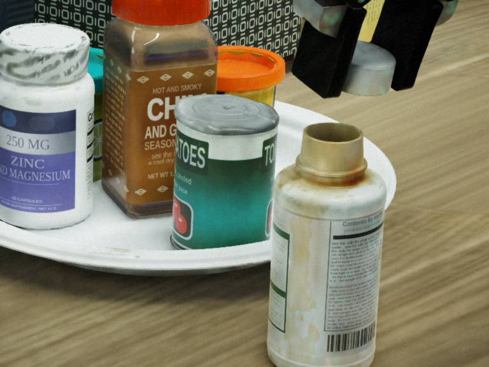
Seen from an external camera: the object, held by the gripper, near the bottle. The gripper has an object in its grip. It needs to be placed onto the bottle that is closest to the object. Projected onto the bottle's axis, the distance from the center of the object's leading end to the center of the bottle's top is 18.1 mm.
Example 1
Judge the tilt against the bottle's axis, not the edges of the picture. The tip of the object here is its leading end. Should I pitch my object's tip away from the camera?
No.

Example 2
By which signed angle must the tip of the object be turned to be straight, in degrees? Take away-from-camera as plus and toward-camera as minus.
-3.9°

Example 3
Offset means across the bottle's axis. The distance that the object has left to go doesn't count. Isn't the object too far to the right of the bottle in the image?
Yes

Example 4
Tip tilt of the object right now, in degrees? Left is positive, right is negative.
+9.6°

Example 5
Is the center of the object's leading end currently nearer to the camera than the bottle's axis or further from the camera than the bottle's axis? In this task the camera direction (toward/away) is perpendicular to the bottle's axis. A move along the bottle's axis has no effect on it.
Further

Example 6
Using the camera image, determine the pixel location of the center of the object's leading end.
(353, 80)

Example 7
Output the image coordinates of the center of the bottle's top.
(333, 132)

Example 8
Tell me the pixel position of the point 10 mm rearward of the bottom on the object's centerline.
(359, 56)

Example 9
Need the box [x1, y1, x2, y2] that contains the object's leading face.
[316, 64, 389, 97]

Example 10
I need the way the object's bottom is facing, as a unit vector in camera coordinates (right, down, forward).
[-0.20, 0.87, 0.44]

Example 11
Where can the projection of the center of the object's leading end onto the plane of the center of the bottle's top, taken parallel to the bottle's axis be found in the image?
(349, 127)

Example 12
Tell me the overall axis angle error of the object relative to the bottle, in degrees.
10.3 deg
